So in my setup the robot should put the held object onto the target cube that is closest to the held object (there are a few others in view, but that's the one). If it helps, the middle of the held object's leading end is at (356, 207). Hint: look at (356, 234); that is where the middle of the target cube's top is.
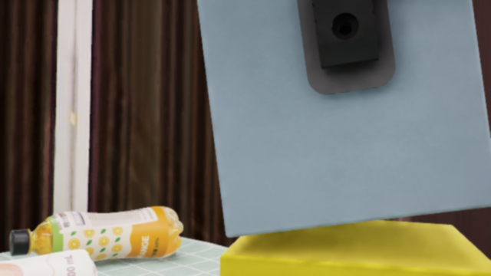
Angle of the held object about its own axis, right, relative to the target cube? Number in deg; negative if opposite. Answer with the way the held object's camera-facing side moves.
-0.4
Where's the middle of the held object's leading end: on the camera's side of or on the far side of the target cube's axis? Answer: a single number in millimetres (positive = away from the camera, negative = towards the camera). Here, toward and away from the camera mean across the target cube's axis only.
1.7
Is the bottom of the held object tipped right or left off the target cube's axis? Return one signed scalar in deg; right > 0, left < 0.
9.5
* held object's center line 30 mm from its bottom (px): (343, 114)
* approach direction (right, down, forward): [-0.03, 1.00, 0.01]
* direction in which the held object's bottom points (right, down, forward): [0.13, 0.99, -0.02]
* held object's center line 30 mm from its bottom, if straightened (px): (359, 113)
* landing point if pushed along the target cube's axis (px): (355, 233)
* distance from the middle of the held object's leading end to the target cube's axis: 1.7 mm
